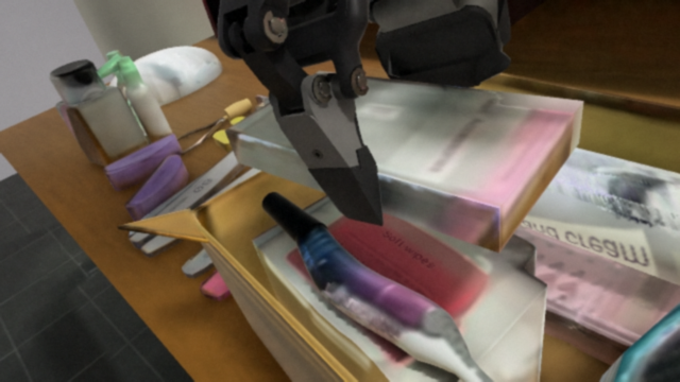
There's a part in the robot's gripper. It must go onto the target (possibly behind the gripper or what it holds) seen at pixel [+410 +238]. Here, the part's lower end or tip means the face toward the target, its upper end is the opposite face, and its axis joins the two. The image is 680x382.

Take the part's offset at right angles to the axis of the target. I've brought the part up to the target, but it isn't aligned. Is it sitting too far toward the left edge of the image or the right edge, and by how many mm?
The left edge, 3.5 mm

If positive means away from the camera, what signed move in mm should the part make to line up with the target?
-1.8 mm

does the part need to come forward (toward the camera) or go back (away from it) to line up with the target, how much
forward, 1.8 mm

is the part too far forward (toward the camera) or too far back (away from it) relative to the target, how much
too far back, 1.8 mm

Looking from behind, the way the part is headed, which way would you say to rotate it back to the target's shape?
Clockwise.

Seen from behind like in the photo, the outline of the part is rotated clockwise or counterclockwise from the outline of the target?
counterclockwise

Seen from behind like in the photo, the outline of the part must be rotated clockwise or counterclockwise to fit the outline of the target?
clockwise
